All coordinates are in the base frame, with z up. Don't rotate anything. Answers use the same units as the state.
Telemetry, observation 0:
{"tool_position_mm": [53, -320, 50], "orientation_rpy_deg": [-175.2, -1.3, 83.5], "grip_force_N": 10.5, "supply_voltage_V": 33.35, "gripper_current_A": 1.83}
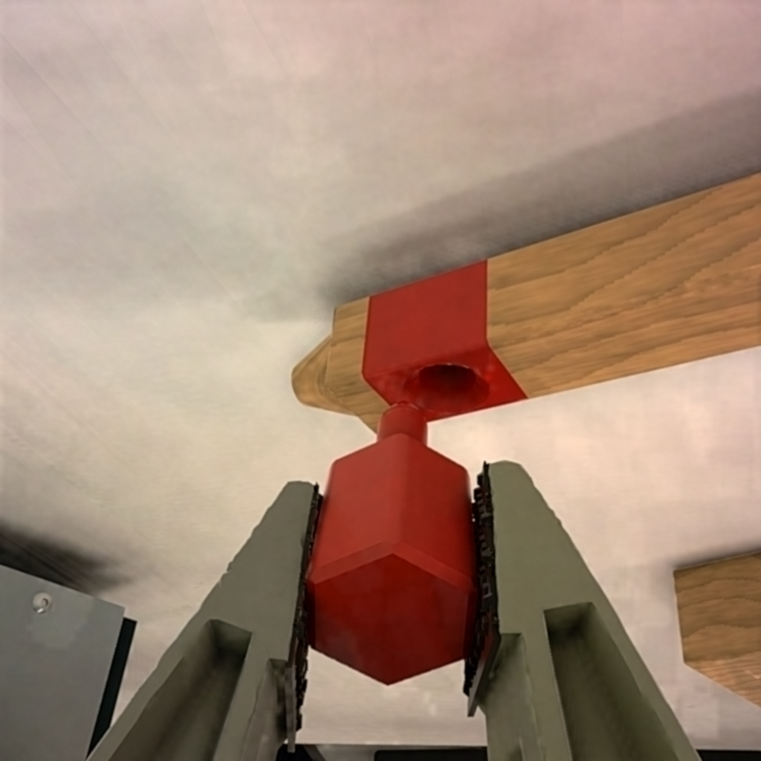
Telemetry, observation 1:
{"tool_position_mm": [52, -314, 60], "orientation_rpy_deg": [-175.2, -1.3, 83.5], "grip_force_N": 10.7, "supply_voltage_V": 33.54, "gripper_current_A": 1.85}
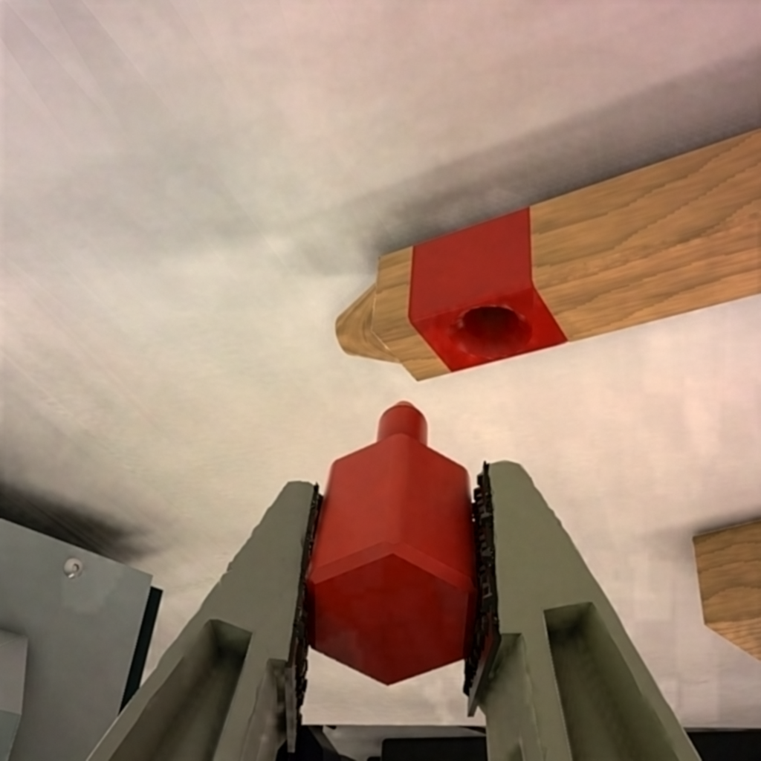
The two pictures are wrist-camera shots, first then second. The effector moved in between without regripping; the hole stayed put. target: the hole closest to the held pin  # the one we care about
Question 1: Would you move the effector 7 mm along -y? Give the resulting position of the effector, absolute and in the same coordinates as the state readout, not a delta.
[52, -321, 60]
